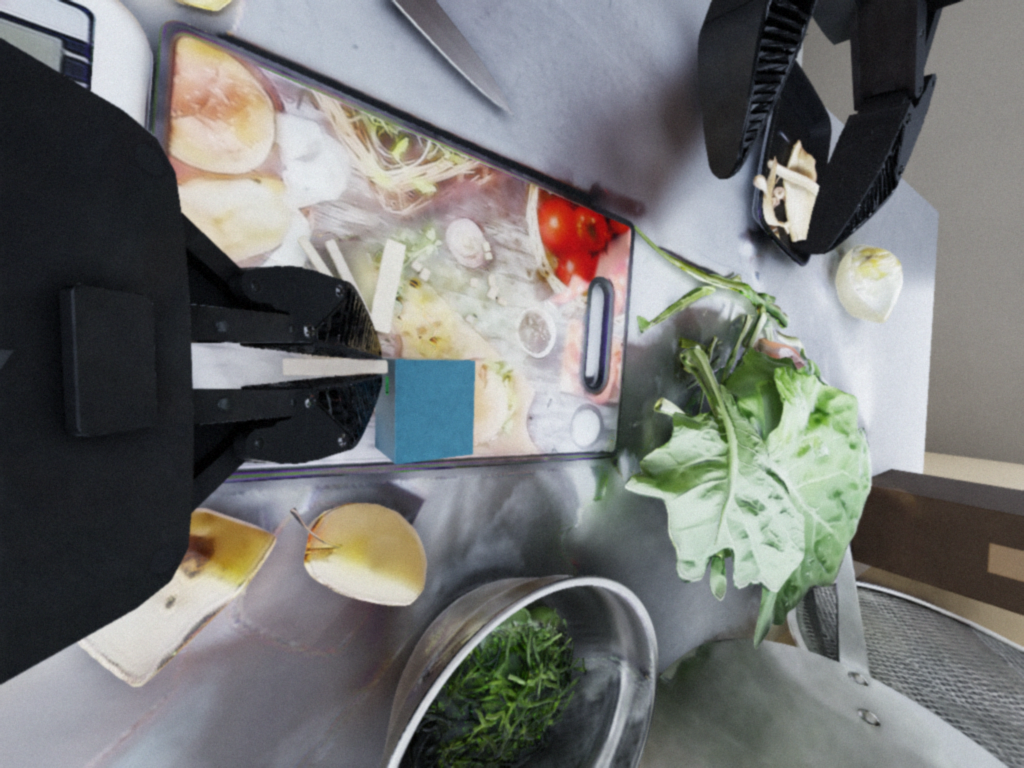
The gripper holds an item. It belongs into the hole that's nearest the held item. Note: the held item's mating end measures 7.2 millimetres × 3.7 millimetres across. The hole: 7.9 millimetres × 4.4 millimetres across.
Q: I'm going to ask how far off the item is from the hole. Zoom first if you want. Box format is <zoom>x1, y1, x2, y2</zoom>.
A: <zoom>310, 320, 410, 420</zoom>
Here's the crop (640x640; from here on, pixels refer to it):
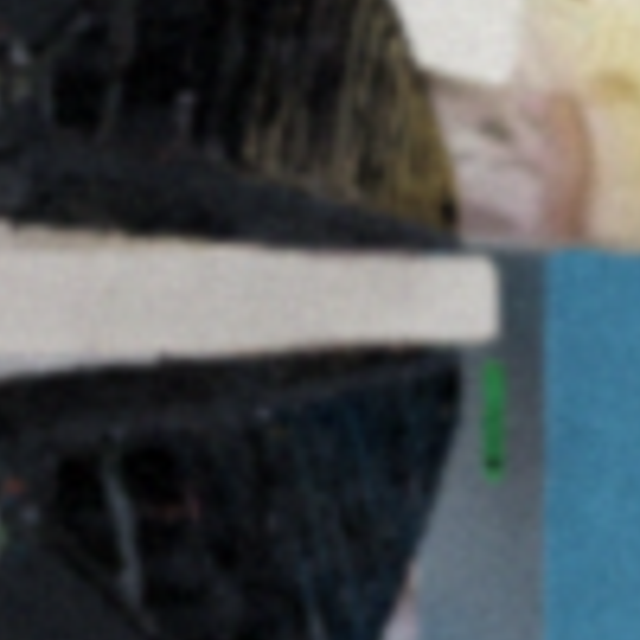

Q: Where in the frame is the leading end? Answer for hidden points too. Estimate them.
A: [493, 301]

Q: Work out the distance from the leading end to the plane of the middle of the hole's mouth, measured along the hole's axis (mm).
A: 1.2 mm

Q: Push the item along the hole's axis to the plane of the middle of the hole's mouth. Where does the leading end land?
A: [508, 301]

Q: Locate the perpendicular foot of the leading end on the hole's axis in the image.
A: [478, 421]

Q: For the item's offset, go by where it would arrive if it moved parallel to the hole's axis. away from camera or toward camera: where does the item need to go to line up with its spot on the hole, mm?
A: away from camera, 4.8 mm

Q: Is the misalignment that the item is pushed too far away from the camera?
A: No

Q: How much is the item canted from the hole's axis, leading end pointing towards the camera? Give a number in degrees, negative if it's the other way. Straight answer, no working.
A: 3

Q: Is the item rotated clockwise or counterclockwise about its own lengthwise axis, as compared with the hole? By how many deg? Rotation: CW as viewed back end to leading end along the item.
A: Hard to tell from this view: somewhere between 14° clockwise and 19° counterclockwise. I'd look again from closer, or from another side.
